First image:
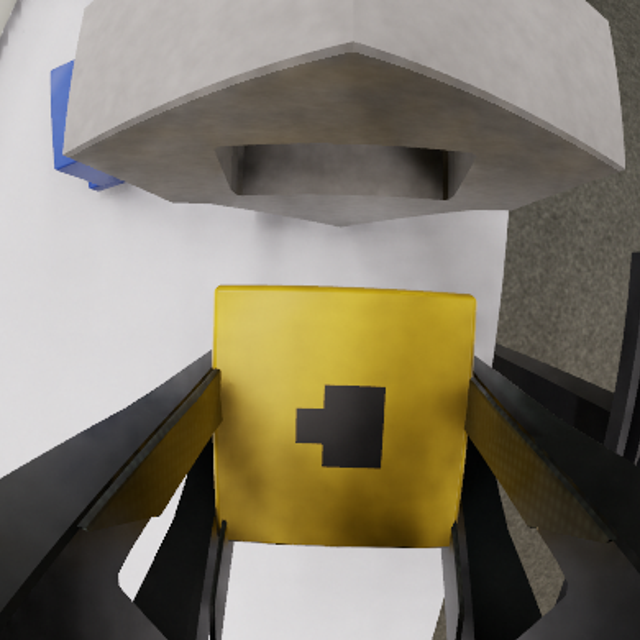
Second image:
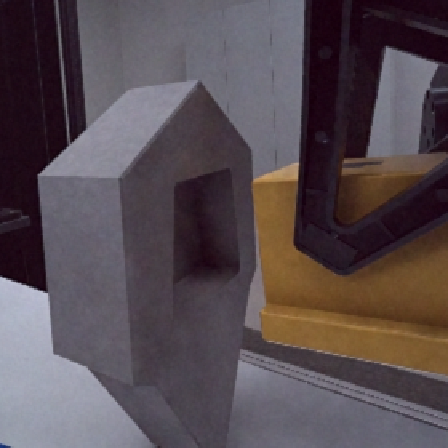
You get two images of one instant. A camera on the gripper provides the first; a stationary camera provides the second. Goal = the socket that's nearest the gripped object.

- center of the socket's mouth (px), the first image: [344, 174]
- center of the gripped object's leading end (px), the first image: [343, 293]
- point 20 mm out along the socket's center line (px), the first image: [342, 266]
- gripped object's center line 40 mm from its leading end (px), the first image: [336, 478]
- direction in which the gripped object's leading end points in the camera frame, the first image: [0.03, -0.99, -0.16]
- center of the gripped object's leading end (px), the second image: [281, 237]
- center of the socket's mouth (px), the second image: [209, 236]
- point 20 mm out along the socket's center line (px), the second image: [264, 242]
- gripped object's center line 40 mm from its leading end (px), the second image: [434, 242]
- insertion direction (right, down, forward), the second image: [-0.82, 0.01, 0.58]
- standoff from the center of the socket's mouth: 26 mm
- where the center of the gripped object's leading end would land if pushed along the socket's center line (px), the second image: [209, 229]
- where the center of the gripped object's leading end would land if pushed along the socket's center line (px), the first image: [346, 172]
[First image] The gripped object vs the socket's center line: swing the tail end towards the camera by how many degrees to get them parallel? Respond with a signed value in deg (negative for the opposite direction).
-4
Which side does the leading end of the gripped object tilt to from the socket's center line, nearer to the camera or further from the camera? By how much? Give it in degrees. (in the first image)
further, 4°
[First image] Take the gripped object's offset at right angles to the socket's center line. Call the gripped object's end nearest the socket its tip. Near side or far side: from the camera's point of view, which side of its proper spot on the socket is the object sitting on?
Near side
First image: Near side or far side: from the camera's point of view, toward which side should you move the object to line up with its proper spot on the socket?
Far side
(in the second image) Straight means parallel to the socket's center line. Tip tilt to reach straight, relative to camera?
2° toward the camera.
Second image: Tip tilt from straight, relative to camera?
2° away from the camera.
